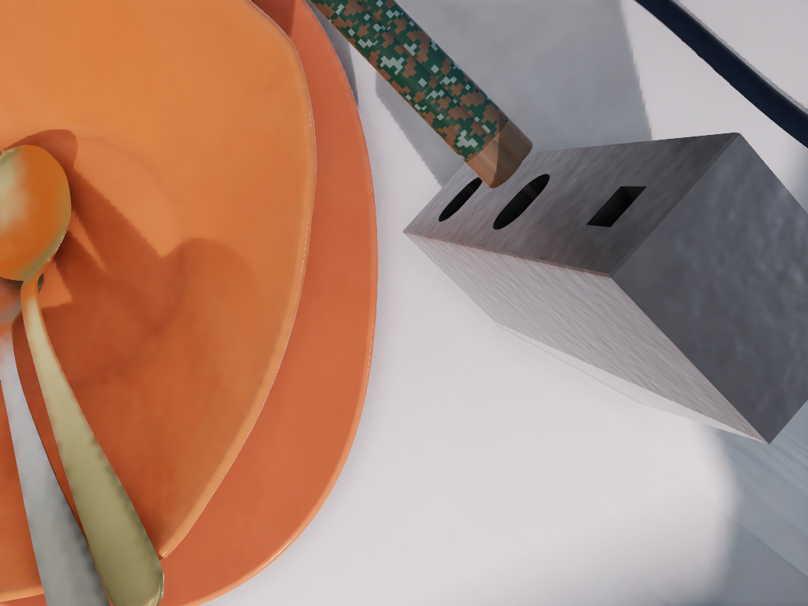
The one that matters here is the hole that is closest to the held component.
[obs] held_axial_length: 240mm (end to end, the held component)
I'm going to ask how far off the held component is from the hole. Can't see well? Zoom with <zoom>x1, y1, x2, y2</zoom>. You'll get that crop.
<zoom>350, 0, 650, 300</zoom>
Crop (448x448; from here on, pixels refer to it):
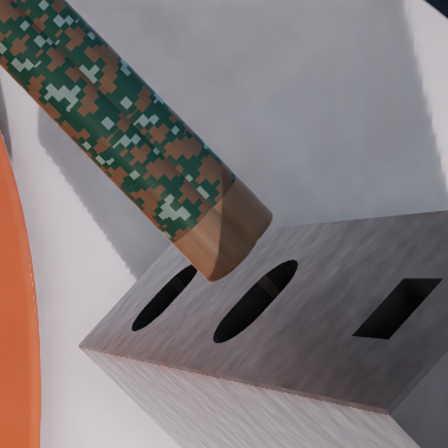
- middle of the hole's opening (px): (254, 301)
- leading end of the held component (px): (243, 249)
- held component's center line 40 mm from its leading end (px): (46, 46)
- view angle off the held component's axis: 76.5°
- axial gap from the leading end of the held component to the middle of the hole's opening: 7.1 mm
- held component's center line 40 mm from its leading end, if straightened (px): (48, 44)
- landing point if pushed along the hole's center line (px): (275, 283)
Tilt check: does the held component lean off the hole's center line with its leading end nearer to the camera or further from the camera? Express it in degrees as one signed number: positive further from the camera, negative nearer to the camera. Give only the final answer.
-0.5
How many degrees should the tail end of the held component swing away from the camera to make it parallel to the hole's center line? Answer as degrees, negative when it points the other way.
-0.5
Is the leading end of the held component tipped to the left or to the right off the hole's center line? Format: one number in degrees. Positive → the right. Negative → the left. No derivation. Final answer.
+0.5
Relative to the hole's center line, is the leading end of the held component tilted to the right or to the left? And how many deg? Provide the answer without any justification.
right, 0.5°
